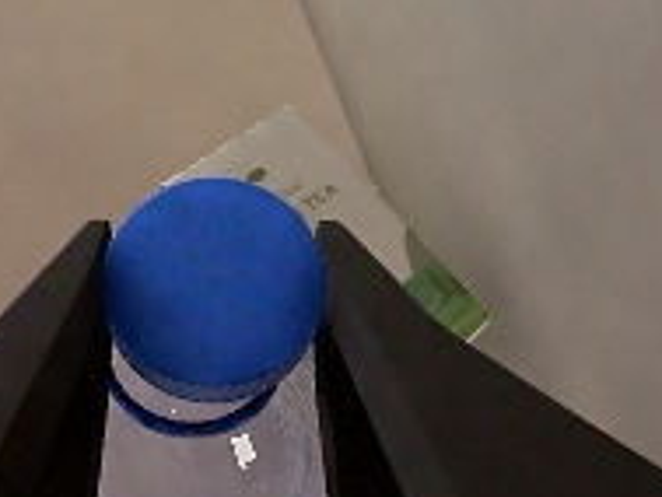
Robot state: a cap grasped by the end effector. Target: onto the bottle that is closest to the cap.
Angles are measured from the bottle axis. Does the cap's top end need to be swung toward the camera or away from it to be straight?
The top end needs to be swung away from the camera.
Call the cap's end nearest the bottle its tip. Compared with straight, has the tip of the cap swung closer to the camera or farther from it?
farther
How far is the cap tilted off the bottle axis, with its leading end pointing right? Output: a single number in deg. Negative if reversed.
-0.1
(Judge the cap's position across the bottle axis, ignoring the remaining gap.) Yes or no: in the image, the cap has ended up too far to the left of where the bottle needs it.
No
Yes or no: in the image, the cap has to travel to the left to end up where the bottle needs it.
Yes
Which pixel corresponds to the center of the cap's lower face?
(212, 301)
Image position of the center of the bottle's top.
(191, 321)
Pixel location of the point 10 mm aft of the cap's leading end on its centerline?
(214, 281)
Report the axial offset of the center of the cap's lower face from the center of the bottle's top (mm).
4.1 mm
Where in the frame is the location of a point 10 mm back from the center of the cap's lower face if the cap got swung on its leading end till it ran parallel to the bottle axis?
(214, 276)
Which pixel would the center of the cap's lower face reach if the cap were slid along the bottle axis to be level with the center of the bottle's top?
(212, 310)
